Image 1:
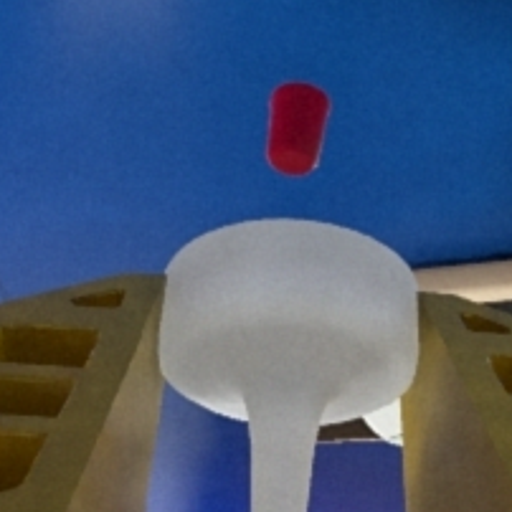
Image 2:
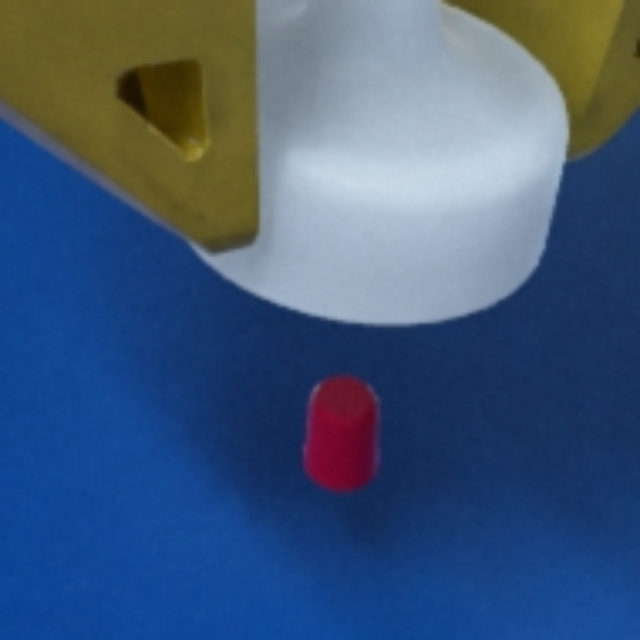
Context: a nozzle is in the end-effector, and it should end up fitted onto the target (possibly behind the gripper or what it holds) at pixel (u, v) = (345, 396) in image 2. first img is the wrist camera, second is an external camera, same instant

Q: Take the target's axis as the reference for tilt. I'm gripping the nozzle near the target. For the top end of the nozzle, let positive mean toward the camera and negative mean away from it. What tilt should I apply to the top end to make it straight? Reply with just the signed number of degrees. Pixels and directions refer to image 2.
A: 6.1

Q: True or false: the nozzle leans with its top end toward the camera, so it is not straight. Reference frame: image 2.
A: False

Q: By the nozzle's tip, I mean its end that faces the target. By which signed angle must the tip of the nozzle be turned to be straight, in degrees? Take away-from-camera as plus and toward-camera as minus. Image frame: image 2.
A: +6.1°

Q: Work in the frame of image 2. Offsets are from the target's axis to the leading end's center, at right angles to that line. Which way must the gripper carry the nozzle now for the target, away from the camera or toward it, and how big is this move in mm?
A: Toward the camera, 3 mm.

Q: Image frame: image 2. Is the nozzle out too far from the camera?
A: Yes

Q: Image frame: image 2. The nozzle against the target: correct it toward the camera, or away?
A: toward the camera
